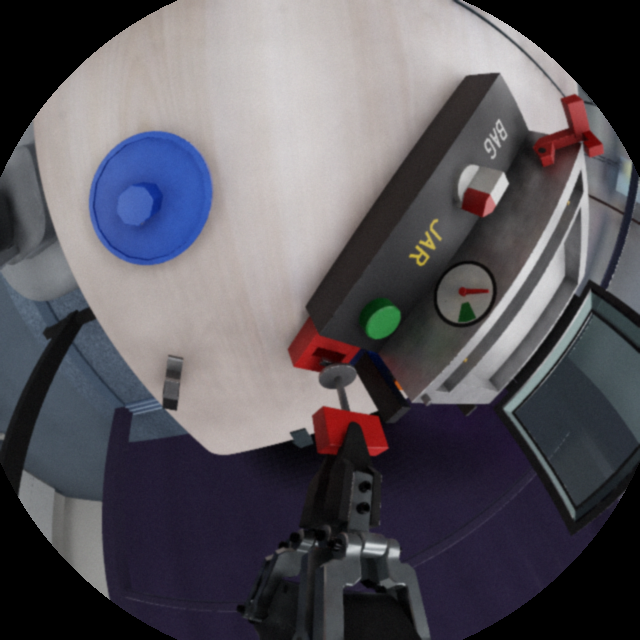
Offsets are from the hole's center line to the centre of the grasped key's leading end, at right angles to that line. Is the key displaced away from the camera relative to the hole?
Yes

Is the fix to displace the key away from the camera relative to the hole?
No

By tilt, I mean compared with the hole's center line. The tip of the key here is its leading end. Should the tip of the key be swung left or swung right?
It should be swung left.

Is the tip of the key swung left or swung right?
It's swung right.

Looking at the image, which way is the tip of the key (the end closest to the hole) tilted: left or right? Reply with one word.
right

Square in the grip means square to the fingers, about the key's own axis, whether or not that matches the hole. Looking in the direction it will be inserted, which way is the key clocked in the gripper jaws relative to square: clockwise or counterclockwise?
Clockwise

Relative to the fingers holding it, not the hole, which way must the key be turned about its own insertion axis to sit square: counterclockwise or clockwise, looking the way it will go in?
Counterclockwise
